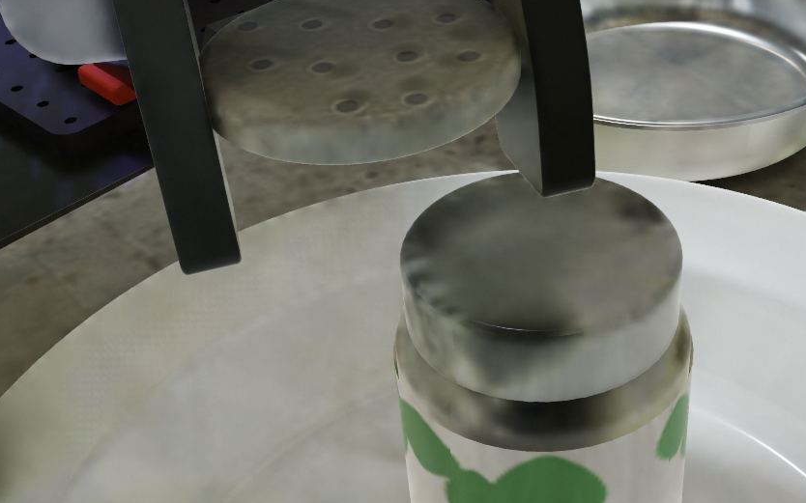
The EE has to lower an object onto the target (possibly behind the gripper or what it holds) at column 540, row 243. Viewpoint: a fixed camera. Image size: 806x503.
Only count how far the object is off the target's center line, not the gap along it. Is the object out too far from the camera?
No

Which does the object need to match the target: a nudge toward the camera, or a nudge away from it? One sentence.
It needs a nudge away from the camera.

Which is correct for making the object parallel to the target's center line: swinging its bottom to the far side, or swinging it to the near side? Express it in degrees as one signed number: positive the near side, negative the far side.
0

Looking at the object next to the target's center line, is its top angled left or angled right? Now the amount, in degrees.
1° left

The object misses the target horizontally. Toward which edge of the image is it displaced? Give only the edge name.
left

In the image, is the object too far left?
Yes
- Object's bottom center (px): [361, 82]
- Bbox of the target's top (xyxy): [400, 166, 682, 336]
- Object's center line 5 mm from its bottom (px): [356, 45]
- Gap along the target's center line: 33.2 mm
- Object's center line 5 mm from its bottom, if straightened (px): [357, 45]
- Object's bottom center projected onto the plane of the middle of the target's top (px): [387, 294]
